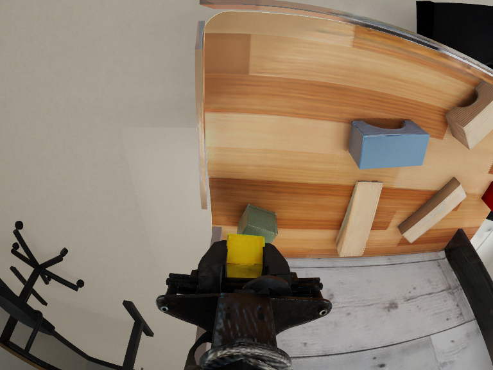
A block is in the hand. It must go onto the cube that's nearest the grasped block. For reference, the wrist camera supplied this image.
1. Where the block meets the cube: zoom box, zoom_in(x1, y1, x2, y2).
zoom_in(180, 180, 320, 320)
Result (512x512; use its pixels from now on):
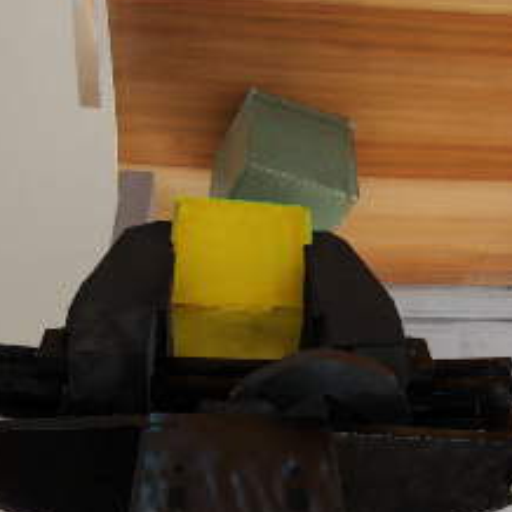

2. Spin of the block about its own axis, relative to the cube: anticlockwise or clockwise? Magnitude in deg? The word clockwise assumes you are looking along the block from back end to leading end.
Anticlockwise, 16 degrees

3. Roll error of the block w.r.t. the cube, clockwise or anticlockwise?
Anticlockwise

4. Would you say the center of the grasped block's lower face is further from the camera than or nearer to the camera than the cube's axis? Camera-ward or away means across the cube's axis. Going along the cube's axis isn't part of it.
Nearer

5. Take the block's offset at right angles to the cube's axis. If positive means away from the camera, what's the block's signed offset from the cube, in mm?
-16.4 mm

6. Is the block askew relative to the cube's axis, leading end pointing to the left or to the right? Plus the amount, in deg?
Left, 1 degree

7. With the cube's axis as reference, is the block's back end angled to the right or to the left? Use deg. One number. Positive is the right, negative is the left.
1

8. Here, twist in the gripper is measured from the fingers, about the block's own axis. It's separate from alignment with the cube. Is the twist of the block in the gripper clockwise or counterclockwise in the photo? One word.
clockwise

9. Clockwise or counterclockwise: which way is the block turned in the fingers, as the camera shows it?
clockwise
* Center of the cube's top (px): (280, 219)
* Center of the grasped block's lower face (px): (235, 241)
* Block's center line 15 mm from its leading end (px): (234, 295)
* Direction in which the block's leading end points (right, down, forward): [0.01, -0.59, 0.81]
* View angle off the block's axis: 50 degrees
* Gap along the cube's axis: 0.0216 m
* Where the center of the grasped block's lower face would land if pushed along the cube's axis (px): (238, 172)
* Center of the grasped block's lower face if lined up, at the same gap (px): (280, 287)
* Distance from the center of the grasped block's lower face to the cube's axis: 0.0195 m
